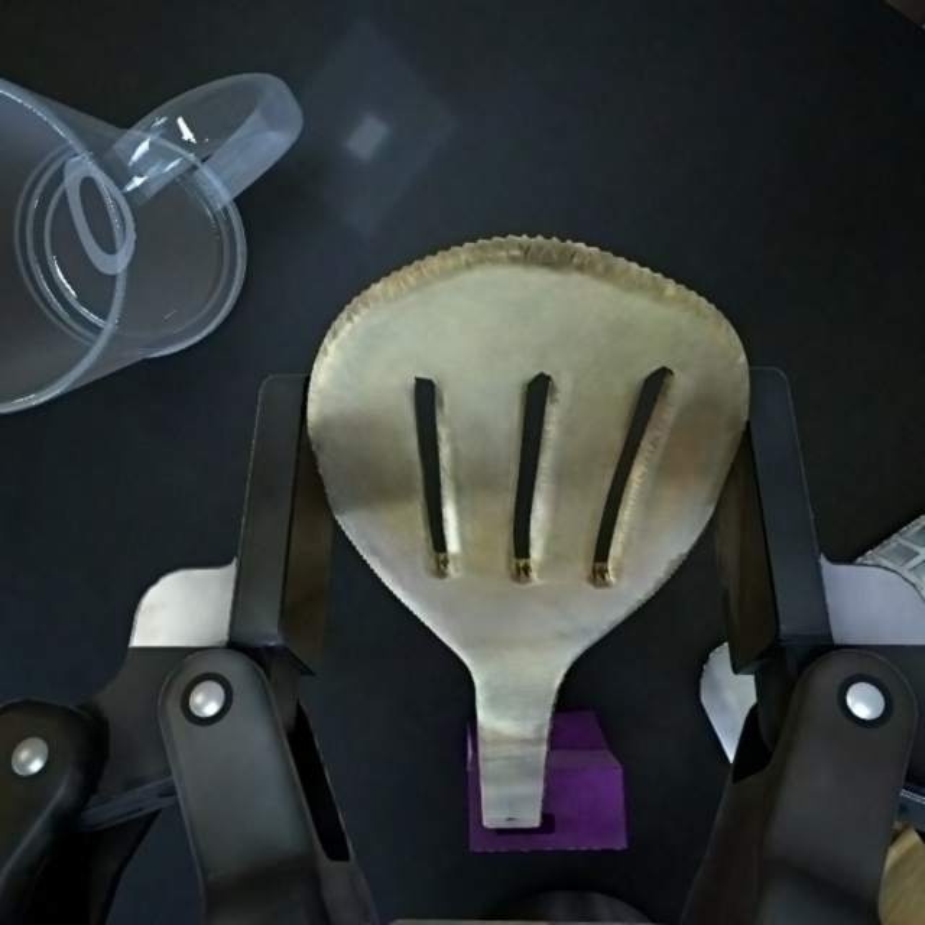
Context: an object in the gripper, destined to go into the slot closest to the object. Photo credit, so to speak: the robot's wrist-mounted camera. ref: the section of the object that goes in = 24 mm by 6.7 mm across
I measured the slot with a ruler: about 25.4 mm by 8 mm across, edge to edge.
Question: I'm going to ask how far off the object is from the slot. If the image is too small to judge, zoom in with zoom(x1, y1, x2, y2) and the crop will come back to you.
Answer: zoom(420, 725, 620, 925)
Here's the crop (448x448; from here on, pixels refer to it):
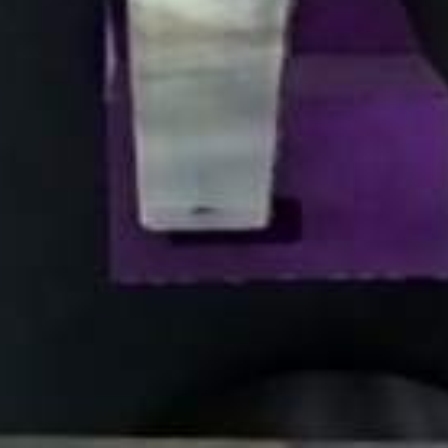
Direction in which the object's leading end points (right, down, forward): [0.03, 0.56, 0.83]
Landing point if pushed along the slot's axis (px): (204, 207)
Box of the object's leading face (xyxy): [141, 193, 267, 230]

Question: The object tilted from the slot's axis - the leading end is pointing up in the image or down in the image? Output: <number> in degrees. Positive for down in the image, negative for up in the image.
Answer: 24

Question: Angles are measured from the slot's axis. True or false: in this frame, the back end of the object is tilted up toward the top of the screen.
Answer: True

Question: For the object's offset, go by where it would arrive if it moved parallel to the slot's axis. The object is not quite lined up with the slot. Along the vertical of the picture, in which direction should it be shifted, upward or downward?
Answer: Downward

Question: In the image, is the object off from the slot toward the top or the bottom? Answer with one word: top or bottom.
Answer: top
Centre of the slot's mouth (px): (234, 221)
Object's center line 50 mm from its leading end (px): (209, 151)
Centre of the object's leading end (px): (204, 212)

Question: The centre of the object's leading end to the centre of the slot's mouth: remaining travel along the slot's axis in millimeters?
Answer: Can't tell exactly from nearly end-on: probably 0 to 34 mm. A side view would help.
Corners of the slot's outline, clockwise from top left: (165, 199), (302, 197), (304, 243), (166, 246)
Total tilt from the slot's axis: 24°
